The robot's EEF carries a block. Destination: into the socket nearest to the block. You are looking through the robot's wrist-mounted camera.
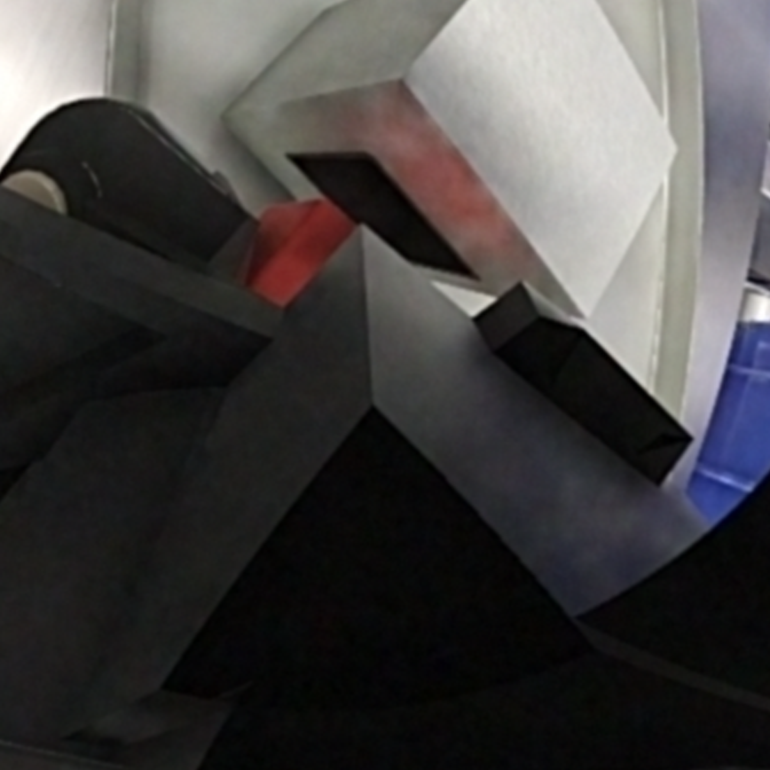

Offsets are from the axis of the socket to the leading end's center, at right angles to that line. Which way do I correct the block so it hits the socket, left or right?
left
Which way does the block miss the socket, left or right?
right
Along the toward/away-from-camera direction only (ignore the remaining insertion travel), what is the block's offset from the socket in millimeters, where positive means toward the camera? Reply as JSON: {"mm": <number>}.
{"mm": 3.7}
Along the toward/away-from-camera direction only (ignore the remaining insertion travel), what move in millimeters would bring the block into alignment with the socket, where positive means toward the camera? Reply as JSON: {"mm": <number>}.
{"mm": -3.7}
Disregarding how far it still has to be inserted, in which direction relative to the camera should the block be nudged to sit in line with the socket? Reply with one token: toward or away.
away
